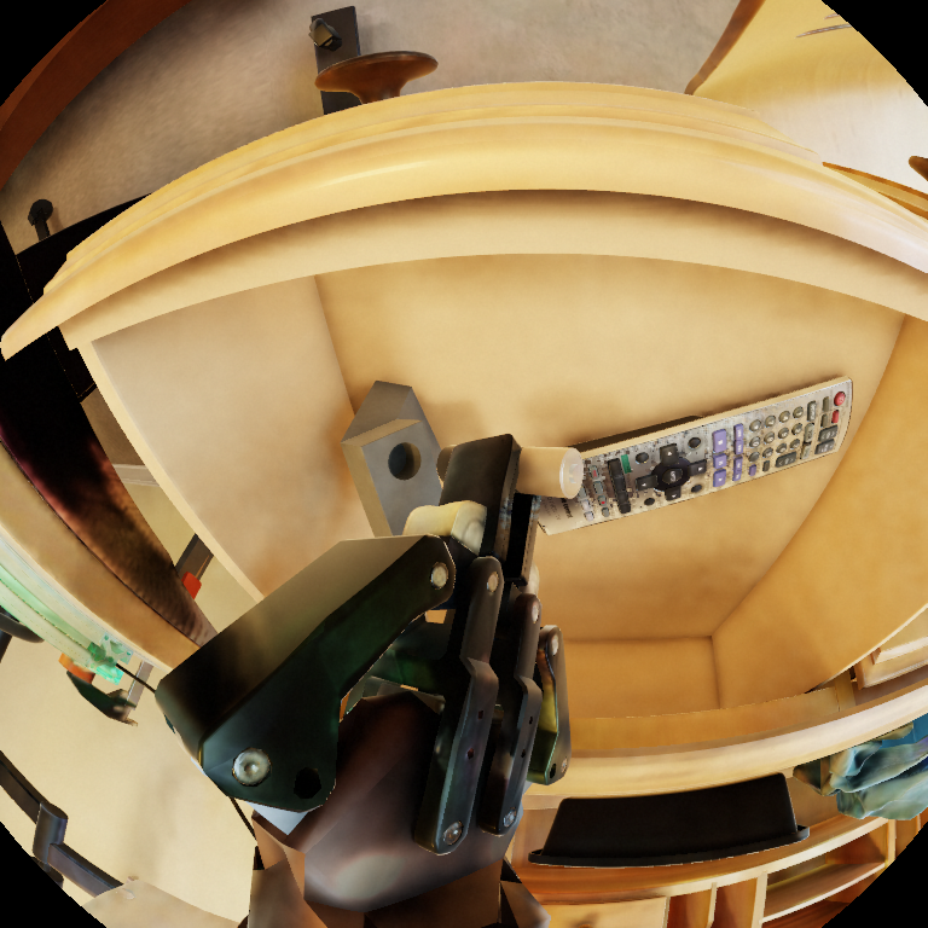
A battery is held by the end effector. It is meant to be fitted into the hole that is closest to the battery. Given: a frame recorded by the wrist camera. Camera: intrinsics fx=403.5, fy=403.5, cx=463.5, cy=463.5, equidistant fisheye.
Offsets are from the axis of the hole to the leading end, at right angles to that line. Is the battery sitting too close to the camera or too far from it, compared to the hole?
Too far
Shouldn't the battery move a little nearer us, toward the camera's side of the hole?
Yes
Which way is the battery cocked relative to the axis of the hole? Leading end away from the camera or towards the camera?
Towards
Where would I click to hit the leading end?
(450,465)
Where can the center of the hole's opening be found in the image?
(405,461)
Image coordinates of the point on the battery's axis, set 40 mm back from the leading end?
(548,471)
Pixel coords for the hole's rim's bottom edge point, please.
(401,480)
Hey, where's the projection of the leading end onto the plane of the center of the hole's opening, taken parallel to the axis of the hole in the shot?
(412,457)
